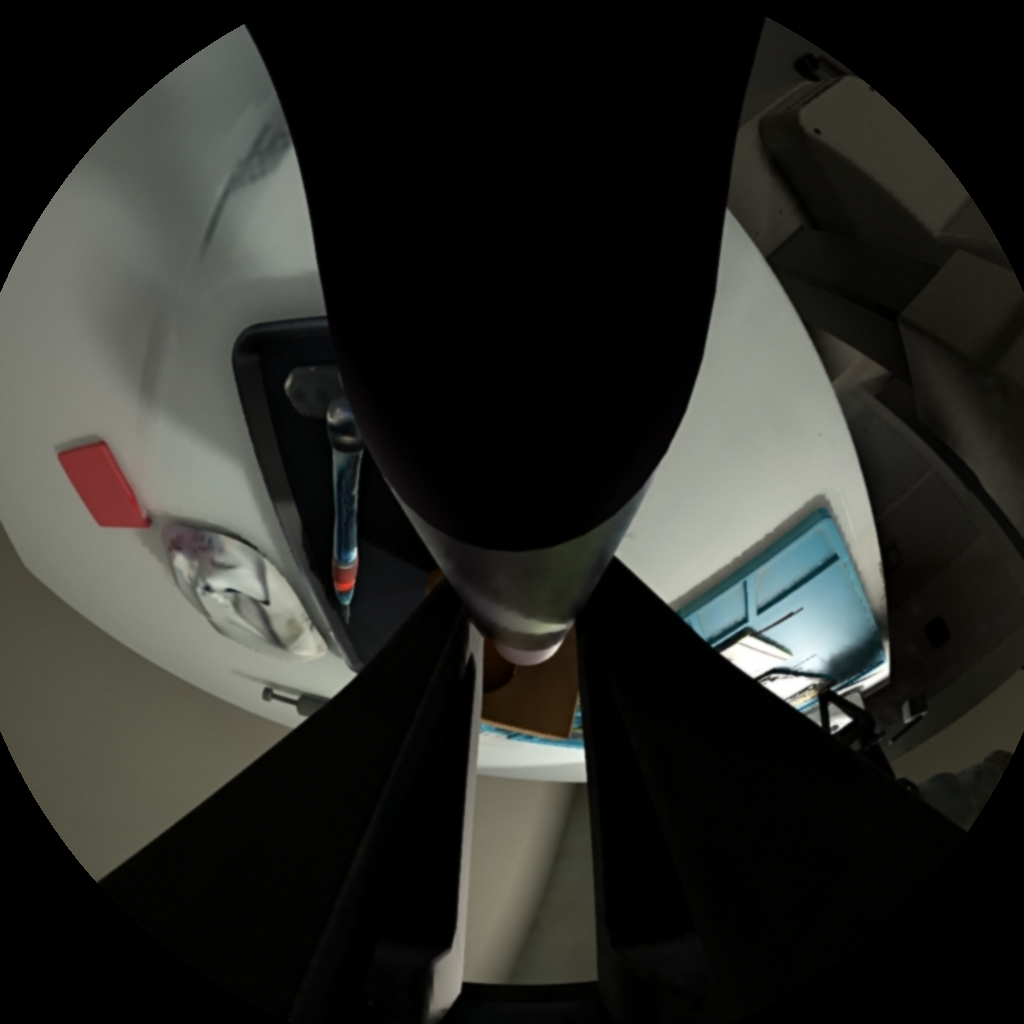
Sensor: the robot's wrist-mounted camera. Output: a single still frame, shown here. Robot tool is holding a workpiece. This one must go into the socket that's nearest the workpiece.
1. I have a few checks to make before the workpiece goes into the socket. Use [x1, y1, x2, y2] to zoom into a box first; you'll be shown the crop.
[370, 420, 770, 820]
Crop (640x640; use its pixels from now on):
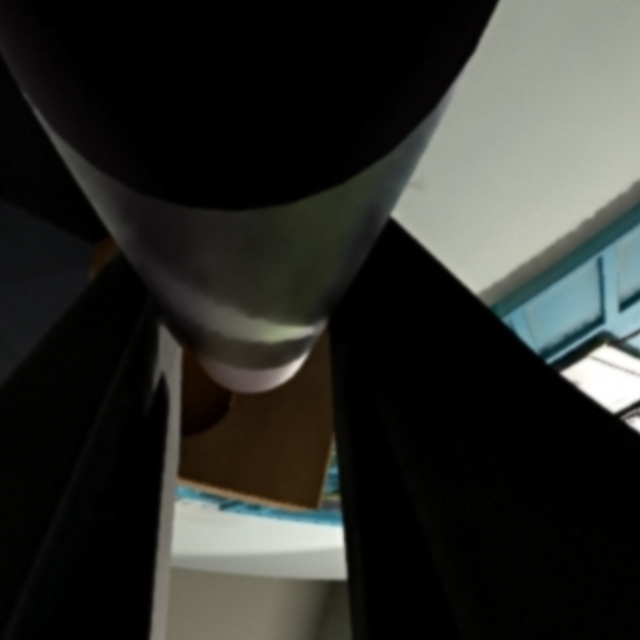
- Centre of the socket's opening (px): (176, 376)
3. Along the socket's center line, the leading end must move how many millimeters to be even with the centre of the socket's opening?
Can't tell exactly when looking along the axis: probably 14 to 25 mm. A look from the side would settle it.
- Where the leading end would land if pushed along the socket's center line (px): (239, 360)
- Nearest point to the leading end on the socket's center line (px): (178, 352)
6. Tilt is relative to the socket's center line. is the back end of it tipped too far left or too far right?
left
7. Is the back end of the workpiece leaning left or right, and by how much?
Left, 7°
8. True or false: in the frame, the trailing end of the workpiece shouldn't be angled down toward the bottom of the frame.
True
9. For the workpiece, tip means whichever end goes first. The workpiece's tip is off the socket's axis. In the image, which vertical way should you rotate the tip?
Down
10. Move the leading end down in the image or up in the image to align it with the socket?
Down
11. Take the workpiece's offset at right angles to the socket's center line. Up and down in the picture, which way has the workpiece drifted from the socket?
Up
